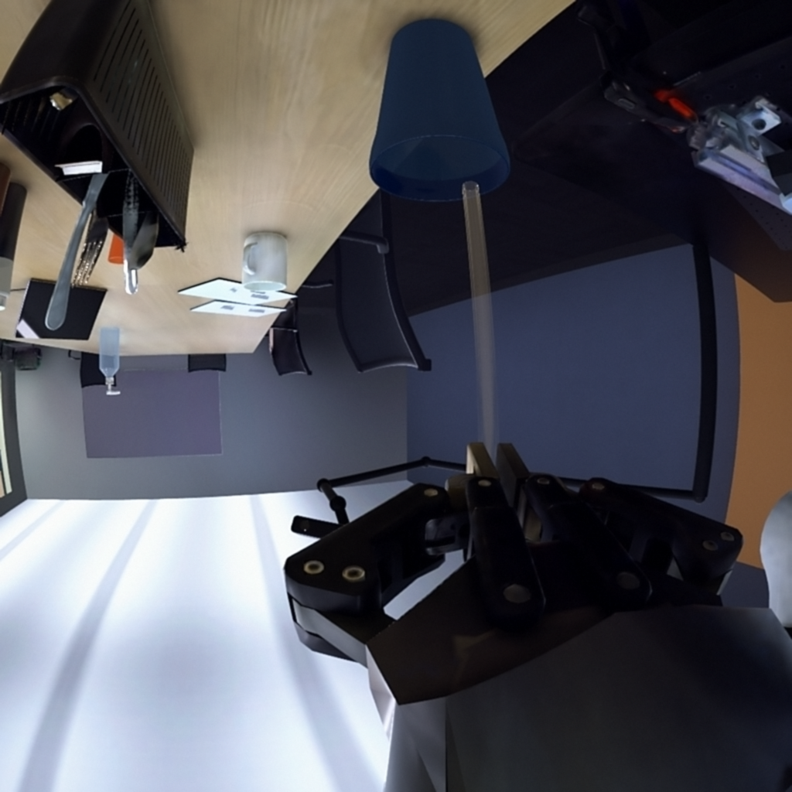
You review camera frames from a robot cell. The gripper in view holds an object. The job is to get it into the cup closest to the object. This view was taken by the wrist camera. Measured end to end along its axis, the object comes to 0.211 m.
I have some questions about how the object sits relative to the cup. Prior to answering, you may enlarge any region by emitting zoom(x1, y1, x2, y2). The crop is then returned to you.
zoom(270, 0, 660, 390)
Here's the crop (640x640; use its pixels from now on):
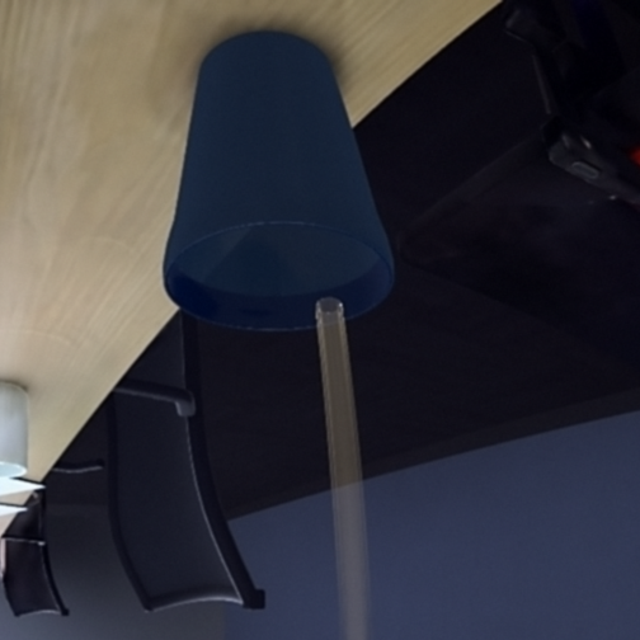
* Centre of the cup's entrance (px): (278, 284)
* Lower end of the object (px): (328, 305)
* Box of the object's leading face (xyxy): [315, 297, 341, 314]
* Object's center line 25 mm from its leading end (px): (334, 357)
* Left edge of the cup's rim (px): (169, 292)
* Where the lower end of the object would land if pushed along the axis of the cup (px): (326, 280)

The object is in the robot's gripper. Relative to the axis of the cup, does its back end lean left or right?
Right

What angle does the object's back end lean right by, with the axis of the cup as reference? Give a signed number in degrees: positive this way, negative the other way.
2

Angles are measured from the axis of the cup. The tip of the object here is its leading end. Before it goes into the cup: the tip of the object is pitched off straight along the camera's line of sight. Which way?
Away from the lens

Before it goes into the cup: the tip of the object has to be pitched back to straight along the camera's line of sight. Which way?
Toward the lens

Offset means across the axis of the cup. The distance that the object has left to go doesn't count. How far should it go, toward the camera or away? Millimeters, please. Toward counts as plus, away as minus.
-1.8 mm
